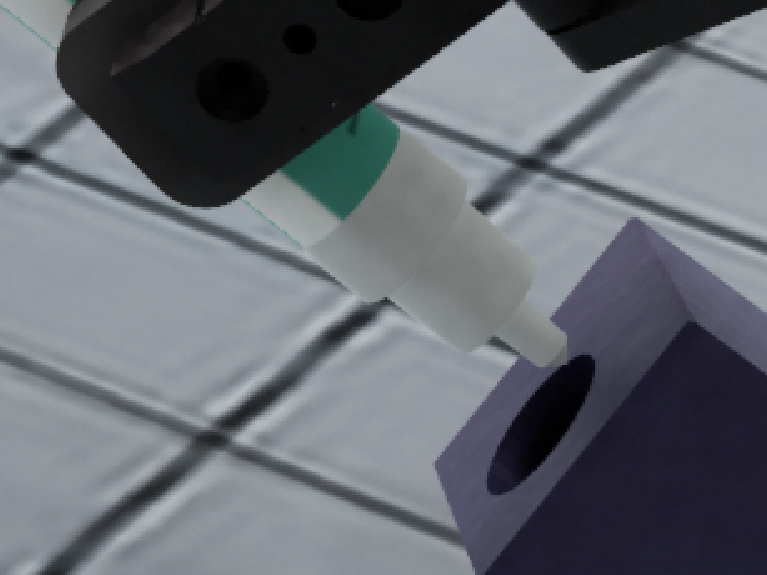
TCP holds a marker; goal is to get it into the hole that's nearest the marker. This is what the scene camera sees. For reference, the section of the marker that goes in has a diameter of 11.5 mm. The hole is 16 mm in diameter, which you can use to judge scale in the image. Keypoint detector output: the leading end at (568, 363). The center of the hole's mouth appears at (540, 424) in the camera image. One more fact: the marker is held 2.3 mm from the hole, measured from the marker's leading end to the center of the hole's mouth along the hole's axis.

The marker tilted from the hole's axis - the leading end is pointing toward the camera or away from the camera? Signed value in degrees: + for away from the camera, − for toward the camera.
+1
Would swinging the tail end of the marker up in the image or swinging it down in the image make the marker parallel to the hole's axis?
down
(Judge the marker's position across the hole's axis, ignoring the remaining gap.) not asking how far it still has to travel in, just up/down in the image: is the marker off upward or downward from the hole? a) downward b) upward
b
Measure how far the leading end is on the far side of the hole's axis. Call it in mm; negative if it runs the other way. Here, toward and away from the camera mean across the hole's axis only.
-3
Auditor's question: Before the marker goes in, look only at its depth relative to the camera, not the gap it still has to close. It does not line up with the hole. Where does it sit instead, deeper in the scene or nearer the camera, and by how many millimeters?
Nearer the camera, 3 mm
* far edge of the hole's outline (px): (520, 409)
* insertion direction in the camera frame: [0.78, 0.57, 0.25]
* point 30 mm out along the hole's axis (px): (289, 242)
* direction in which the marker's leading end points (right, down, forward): [0.75, 0.60, 0.27]
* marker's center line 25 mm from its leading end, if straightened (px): (358, 210)
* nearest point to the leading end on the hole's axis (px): (521, 411)
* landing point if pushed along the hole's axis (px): (587, 377)
